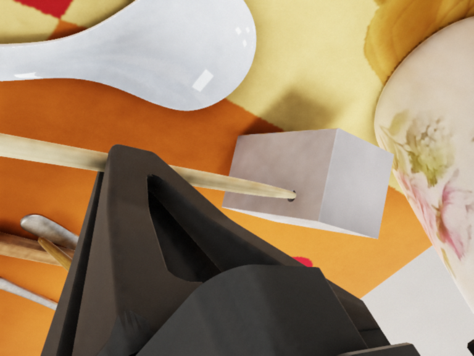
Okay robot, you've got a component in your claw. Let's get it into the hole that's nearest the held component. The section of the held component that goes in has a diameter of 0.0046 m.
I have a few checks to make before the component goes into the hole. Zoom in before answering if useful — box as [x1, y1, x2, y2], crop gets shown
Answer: [230, 140, 330, 240]
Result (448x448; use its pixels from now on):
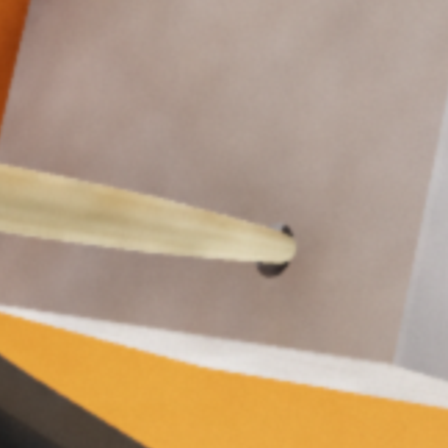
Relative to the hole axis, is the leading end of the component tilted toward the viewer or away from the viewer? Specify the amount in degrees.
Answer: 9 degrees away
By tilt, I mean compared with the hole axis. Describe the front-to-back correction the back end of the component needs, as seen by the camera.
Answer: Leaning away from the camera
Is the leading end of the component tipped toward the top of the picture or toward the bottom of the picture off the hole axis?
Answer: Up
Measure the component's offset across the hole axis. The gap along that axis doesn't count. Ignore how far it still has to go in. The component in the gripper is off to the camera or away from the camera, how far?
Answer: To the camera, 5.0 mm.
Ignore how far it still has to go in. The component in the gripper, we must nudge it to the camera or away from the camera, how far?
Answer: Away from the camera, 5.0 mm.
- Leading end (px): [288, 248]
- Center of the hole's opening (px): [274, 250]
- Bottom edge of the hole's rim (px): [265, 276]
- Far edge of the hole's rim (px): [256, 244]
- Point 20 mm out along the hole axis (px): [113, 198]
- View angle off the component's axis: 39 degrees
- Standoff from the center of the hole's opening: 2.9 mm
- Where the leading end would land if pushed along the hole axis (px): [310, 256]
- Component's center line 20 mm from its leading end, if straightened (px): [122, 195]
